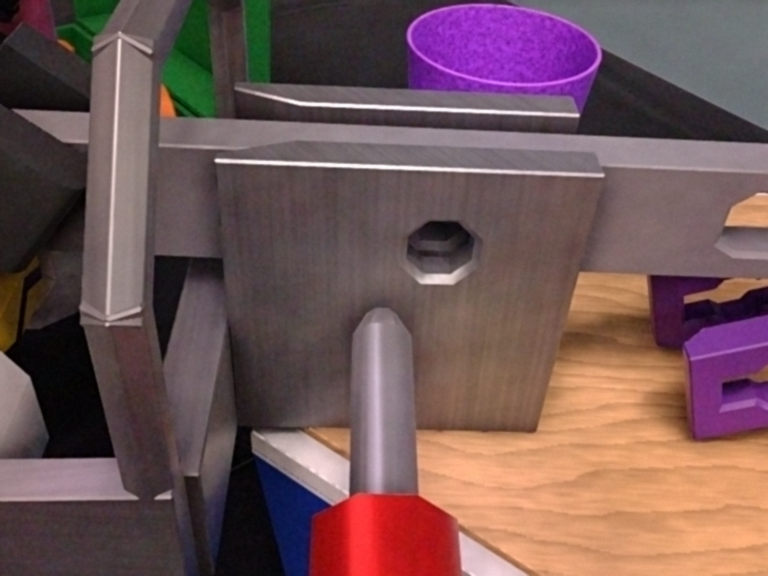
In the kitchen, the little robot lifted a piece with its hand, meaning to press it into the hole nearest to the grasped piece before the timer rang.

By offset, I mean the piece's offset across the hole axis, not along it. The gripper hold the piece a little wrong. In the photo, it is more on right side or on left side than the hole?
Left side

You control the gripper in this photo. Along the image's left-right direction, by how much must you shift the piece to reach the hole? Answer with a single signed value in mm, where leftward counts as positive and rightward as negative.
-8.9 mm

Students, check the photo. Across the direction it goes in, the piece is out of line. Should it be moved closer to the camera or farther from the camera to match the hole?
Closer

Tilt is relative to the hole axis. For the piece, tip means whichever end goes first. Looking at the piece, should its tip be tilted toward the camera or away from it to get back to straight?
away
